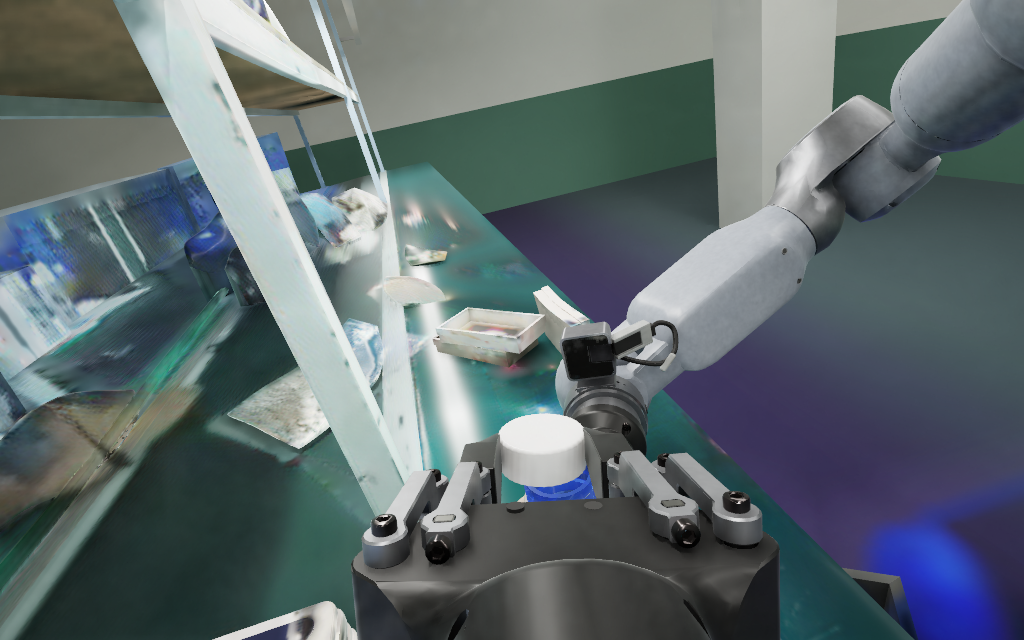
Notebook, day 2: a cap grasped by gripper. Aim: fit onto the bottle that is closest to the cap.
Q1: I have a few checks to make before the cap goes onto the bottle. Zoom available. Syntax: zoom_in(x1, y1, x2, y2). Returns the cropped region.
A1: zoom_in(420, 380, 600, 560)
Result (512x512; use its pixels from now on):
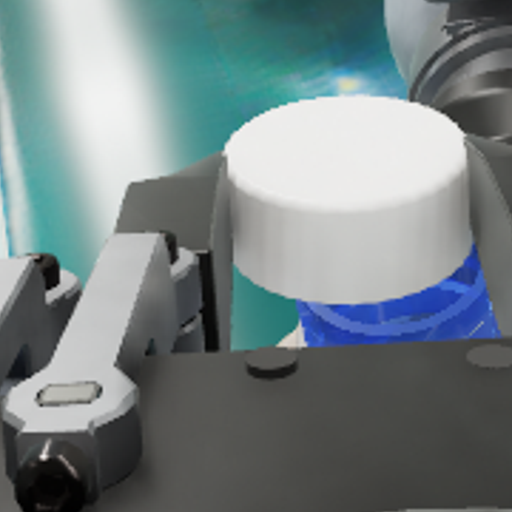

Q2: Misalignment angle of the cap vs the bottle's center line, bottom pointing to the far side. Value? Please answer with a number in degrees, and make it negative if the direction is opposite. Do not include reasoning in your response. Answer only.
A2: -9

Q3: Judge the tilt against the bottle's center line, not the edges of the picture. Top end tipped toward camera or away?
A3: away

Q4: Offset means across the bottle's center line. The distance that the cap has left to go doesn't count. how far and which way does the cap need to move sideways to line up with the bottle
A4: 5.8 mm right
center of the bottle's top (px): [395, 263]
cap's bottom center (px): [350, 237]
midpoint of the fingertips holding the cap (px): [344, 159]
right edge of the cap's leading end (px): [472, 228]
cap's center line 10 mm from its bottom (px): [346, 176]
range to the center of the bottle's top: 23.7 cm
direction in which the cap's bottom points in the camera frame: [0.07, 0.97, 0.24]
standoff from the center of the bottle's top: 6.2 mm
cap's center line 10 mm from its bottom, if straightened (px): [338, 184]
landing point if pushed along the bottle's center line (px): [357, 269]
